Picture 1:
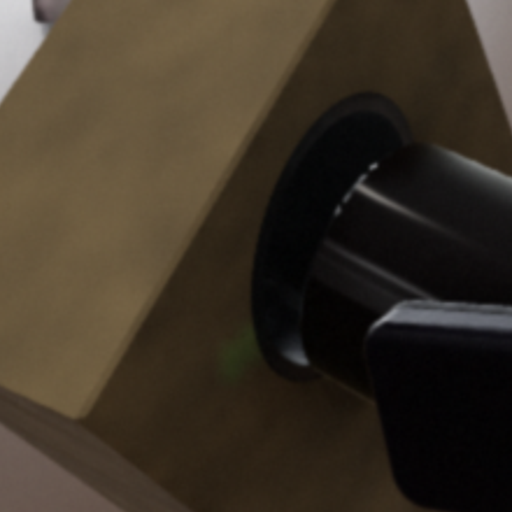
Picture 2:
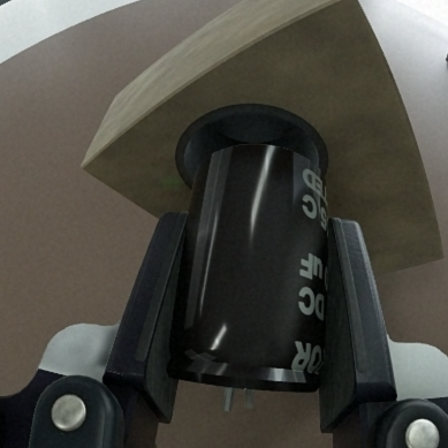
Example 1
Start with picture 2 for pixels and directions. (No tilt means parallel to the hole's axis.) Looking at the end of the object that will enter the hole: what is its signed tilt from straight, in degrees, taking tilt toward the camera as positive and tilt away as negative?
7°
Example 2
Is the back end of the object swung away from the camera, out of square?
Yes
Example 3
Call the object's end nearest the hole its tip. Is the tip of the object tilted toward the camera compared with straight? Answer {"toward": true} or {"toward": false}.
{"toward": true}
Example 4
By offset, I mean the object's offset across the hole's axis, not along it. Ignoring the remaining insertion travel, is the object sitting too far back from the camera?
Yes.
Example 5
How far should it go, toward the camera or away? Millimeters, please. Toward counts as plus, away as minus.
+2.4 mm
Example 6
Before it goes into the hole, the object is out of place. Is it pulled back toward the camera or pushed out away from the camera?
Pushed out
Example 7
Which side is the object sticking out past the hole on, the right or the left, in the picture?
right
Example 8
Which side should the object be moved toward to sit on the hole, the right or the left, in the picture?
left
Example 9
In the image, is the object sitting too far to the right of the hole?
Yes
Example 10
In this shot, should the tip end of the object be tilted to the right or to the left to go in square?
It should be tilted to the left.
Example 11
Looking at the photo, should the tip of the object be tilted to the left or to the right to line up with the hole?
To the left.
